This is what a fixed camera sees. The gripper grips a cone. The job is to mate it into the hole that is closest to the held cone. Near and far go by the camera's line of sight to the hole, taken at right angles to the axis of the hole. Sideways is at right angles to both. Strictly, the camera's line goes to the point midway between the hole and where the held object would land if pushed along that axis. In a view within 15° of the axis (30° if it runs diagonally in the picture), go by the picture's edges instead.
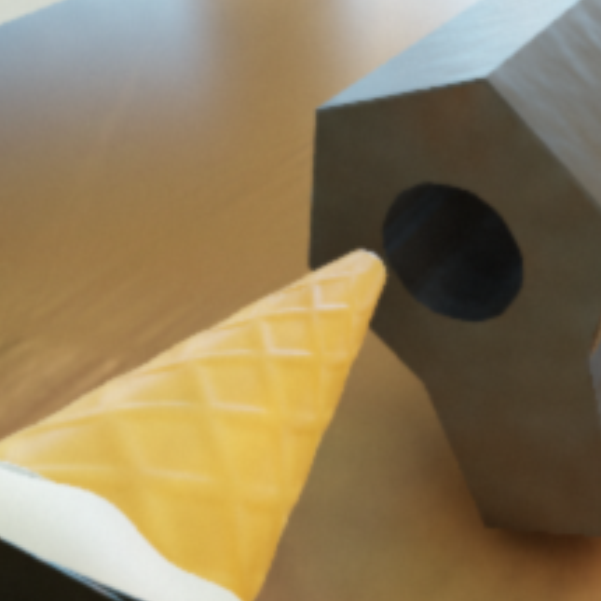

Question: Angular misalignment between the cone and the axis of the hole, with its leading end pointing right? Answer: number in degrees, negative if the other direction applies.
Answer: -3

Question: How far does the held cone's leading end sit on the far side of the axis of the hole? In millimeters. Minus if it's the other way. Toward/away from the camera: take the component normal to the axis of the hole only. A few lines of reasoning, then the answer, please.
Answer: Leading end at (372, 262), hole at (451, 255)
Gap along the axis ≈ 18.6 mm
Pushed straight in, it lands at (437, 200)
Its miss has a component of 29.6 px closer to the camera
Scale that way ≈ 5.27 px/mm
Offset = 29.6 / 5.27 = 5.6 mm
Final answer: -5.6

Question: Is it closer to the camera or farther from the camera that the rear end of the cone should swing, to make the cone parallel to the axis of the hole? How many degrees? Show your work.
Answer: If it were straight, the cone would be seen about 44° from end-on
It's seen about 46° from end-on
Its rear end leans 46 - 44 = 2° farther from the camera, so its leading end points closer to the camera
Final answer: closer, 2 degrees
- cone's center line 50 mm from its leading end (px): (111, 552)
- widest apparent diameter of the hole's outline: 157 px
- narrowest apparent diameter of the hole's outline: 118 px
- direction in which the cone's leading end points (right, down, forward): [0.37, -0.62, 0.69]
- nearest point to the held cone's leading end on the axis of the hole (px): (390, 321)
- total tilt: 4 degrees
